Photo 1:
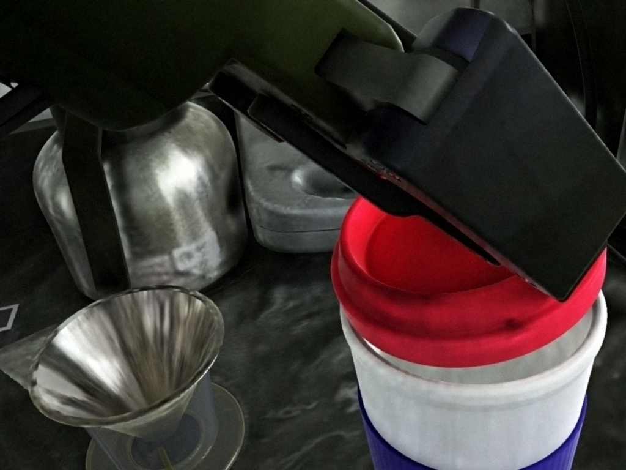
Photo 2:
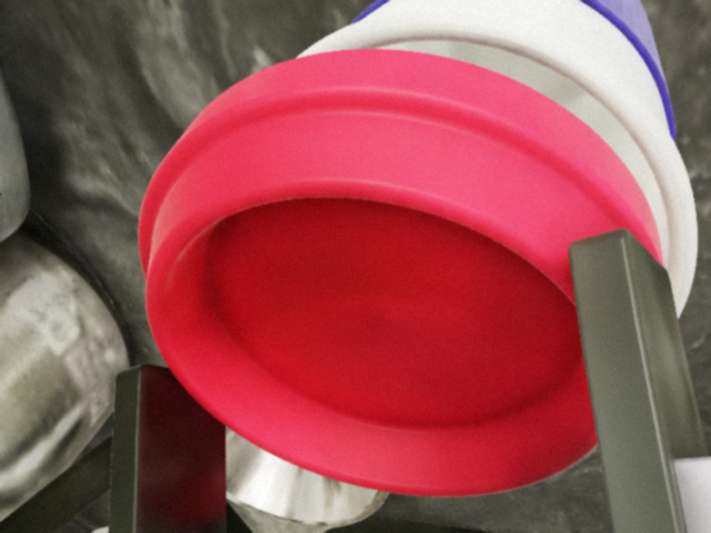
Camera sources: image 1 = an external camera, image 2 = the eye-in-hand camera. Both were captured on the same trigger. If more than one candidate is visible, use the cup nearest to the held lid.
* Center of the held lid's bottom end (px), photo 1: (464, 263)
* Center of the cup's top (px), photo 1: (466, 294)
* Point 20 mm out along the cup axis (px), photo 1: (466, 247)
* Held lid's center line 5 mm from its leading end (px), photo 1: (461, 253)
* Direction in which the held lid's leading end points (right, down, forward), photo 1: [0.30, 0.75, 0.59]
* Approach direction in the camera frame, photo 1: [0.14, 0.82, 0.55]
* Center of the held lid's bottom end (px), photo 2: (397, 273)
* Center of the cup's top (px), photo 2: (440, 255)
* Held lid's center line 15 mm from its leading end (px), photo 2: (381, 335)
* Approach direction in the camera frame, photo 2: [0.30, -0.55, 0.78]
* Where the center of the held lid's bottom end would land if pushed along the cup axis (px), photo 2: (409, 248)
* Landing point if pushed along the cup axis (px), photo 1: (464, 283)

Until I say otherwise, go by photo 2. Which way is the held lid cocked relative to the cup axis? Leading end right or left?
Left

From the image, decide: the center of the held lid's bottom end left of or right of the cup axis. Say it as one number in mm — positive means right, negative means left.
-5.9

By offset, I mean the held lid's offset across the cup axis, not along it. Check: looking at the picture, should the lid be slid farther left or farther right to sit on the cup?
Farther right

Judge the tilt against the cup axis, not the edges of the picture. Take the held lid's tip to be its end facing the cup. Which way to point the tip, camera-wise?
Away from the camera.

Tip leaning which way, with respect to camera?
Toward the camera.
